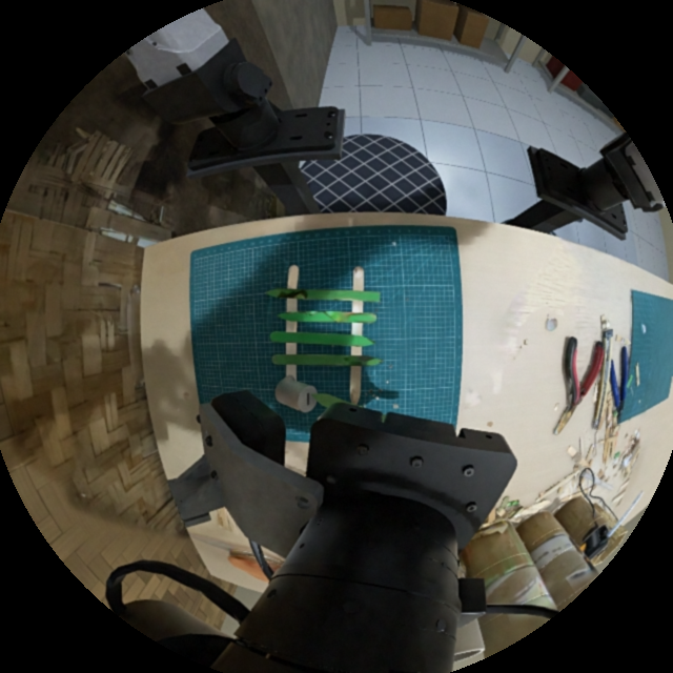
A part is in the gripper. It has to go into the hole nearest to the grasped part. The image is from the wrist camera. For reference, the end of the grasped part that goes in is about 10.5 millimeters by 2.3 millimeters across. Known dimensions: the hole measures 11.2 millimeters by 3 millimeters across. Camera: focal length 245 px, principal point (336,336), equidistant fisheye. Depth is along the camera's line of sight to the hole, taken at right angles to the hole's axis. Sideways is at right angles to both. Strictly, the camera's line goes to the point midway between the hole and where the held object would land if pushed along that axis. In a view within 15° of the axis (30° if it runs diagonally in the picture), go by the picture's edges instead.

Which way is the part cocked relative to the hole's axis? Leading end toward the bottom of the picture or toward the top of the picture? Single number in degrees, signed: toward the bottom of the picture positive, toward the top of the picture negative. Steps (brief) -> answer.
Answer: Leading end at (311,394)
10 mm back along its center line: (320,398)
If it were straight, that would be at (320,397)
The difference has a component of 0.8 px toward the bottom of the picture
At about 1.19 px/mm, that's 0.8 / 1.19 = 0.7 mm
Its back end leans asin(0.7 / 10) = 4° that way, so its leading end points toward the top of the picture
Answer: -4
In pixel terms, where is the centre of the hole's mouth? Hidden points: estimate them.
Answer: (308,399)
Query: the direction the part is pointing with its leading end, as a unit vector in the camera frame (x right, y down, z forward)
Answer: [-0.84, -0.20, 0.50]
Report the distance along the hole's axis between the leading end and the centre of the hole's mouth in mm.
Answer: 1.8 mm
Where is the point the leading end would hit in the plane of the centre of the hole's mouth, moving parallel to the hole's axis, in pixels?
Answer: (309,394)
